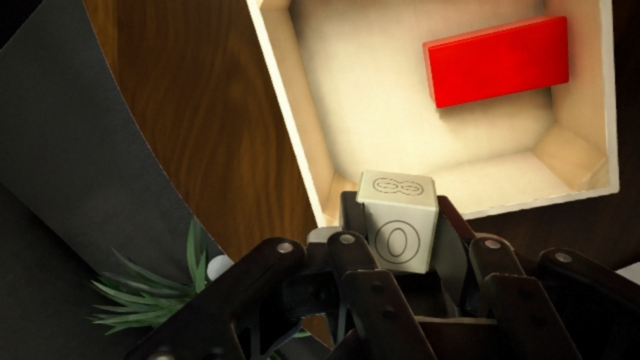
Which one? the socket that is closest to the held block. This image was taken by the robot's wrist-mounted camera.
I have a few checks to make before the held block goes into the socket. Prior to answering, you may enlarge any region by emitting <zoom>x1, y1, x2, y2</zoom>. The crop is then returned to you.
<zoom>320, 150, 510, 340</zoom>
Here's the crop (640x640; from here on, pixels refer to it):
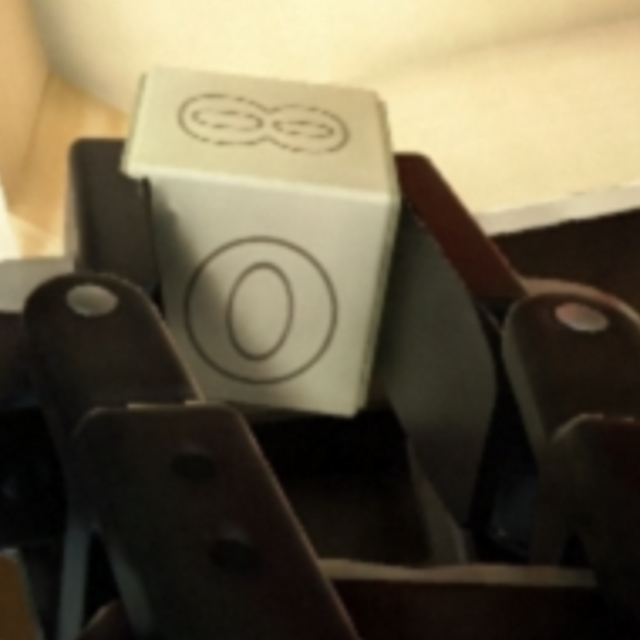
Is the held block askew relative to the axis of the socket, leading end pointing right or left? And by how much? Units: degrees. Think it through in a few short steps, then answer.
Leading end at (234, 335)
20 mm back along its center line: (255, 196)
If it were straight, that would be at (210, 192)
The difference has a component of 43.4 px right
At about 8.43 px/mm, that's 43.4 / 8.43 = 5.1 mm
Its tail end leans asin(5.1 / 20) = 15° that way, so its leading end points left
Answer: 15° left
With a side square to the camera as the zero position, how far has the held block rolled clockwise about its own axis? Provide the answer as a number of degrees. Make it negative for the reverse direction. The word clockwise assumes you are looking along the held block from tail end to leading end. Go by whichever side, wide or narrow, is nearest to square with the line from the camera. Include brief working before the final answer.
Across its leading end, its midline runs from (113, 318) to (358, 352)
Square to the camera, that would run from (114, 314) to (358, 357)
So it's rolled about 4° counterclockwise
Answer: -4
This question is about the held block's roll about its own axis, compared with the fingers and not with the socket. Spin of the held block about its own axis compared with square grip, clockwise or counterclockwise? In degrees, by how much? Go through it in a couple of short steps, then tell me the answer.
Across its leading end, its midline runs from (113, 318) to (358, 352)
Square in the fingers, that would run from (113, 330) to (355, 340)
So it's rolled about 10° clockwise
Answer: 10° clockwise
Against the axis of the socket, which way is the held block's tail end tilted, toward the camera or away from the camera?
Toward
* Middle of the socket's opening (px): (285, 491)
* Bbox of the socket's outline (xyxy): [153, 407, 439, 585]
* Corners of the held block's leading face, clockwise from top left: (123, 260), (352, 290), (366, 423), (102, 386)
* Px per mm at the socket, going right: 7.8
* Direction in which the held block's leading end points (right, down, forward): [-0.05, 0.90, 0.43]
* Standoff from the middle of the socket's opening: 23.8 mm
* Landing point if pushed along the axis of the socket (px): (260, 491)
